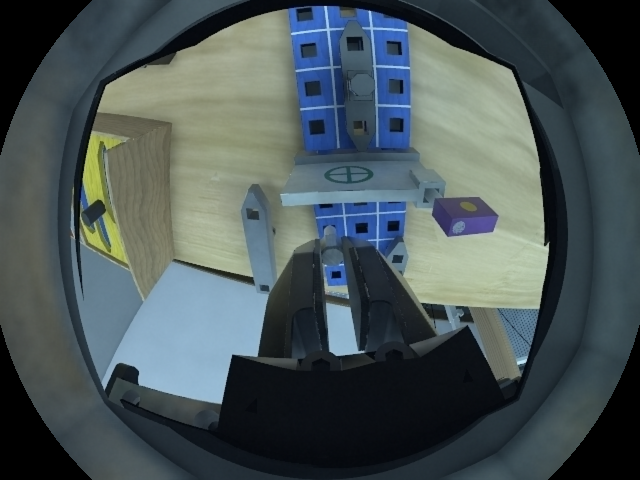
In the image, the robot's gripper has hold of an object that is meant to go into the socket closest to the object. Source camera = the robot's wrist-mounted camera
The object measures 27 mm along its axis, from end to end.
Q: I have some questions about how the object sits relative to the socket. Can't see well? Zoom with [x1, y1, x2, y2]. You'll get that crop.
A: [280, 180, 380, 280]
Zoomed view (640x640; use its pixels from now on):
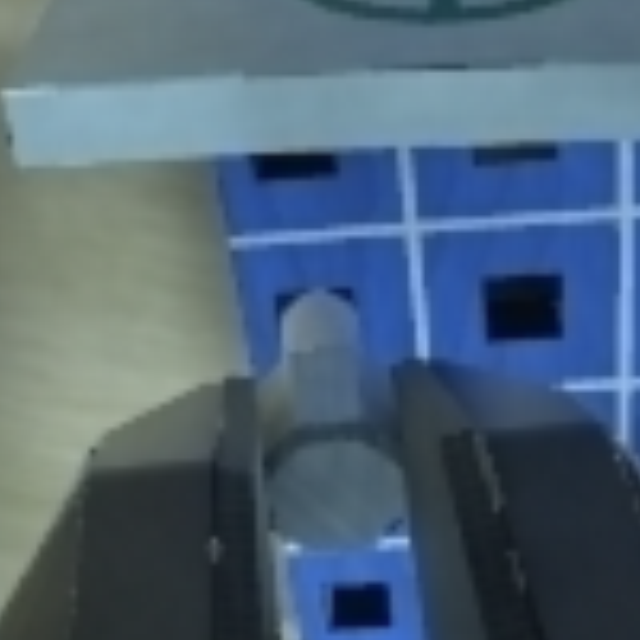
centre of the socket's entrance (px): (291, 142)
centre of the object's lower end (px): (318, 310)
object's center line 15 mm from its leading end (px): (327, 405)
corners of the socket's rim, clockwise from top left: (246, 110), (326, 103), (335, 173), (257, 179)
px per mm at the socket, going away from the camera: 8.9
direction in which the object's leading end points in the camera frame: [-0.01, -0.51, 0.86]
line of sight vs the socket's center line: 28°
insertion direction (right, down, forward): [0.07, -0.61, 0.79]
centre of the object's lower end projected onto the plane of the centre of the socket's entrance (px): (329, 155)
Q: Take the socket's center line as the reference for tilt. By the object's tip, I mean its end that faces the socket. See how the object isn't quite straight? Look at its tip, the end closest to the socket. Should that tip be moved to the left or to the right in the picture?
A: Right
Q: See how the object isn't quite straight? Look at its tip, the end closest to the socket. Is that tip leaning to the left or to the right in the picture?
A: Left
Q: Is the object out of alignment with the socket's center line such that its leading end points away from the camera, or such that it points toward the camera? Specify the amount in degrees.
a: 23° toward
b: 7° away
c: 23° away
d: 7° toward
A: b
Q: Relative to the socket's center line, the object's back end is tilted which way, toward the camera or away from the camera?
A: toward
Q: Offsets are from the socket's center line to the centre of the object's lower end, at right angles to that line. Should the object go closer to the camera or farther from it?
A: Closer
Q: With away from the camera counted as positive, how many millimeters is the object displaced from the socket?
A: 1 mm
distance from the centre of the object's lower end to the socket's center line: 4 mm
